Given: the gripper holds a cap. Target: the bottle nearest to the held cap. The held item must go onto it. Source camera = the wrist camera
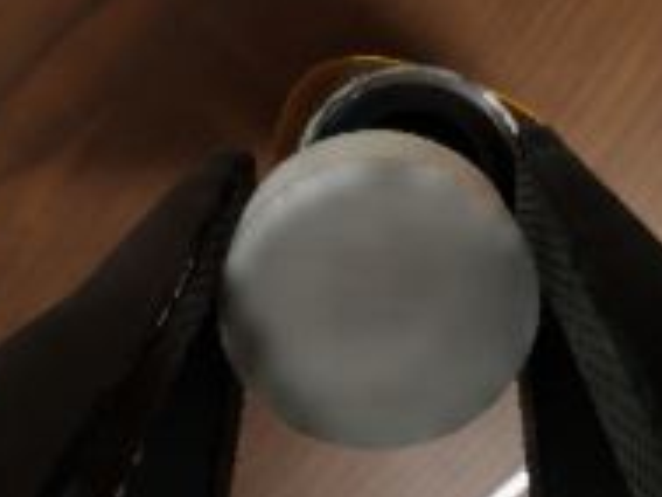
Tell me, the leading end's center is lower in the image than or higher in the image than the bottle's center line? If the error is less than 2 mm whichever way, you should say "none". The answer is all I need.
Lower

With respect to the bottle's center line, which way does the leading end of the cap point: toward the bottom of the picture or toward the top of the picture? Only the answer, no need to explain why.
Up

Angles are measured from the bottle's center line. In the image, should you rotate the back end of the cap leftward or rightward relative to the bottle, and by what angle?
Leftward, 6°

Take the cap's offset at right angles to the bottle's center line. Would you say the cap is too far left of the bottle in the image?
Yes
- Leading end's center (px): (375, 270)
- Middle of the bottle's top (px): (408, 190)
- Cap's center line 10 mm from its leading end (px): (378, 302)
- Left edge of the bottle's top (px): (296, 190)
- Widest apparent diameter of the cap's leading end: 286 px
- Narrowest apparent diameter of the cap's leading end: 265 px
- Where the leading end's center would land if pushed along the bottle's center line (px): (378, 263)
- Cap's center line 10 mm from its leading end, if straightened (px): (368, 286)
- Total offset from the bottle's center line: 8.9 mm
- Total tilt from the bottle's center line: 11°
